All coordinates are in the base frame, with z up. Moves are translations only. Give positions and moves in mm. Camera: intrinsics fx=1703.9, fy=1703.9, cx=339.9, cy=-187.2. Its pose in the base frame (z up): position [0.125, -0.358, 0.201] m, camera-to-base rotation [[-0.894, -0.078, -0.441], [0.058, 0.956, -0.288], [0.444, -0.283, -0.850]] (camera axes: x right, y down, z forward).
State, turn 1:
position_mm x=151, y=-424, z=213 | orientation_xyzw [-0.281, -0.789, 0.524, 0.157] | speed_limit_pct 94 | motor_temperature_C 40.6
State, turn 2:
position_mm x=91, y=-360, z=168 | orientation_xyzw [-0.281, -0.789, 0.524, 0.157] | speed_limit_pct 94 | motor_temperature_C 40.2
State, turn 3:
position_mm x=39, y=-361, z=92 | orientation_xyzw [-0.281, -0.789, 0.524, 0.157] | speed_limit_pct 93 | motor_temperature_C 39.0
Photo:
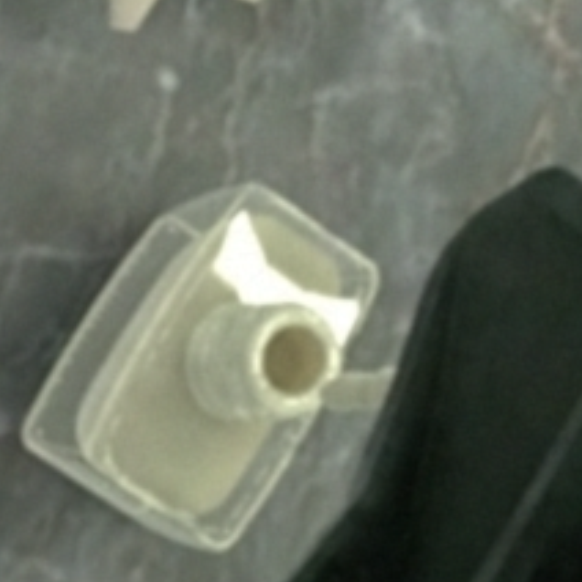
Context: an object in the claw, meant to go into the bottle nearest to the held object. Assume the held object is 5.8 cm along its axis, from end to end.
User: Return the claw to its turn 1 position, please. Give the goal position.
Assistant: x=151, y=-424, z=213
